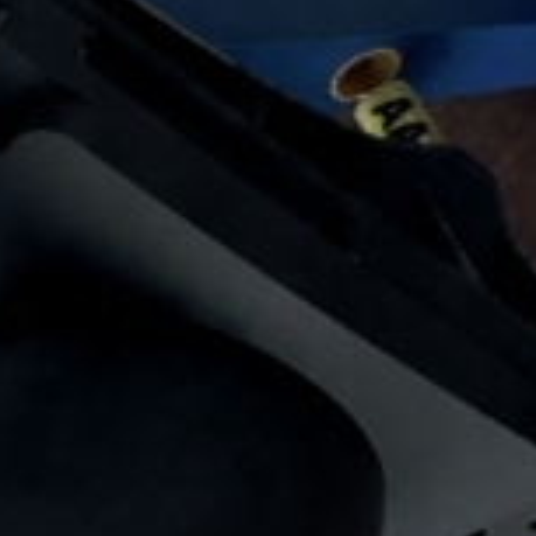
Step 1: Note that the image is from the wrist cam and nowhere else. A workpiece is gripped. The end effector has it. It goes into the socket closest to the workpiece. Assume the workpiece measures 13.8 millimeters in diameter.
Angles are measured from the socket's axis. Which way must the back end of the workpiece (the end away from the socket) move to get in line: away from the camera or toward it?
Toward it

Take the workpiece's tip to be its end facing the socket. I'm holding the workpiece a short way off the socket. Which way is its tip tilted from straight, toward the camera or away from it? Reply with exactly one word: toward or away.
toward

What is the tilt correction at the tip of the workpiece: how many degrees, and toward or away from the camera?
8° away from the camera
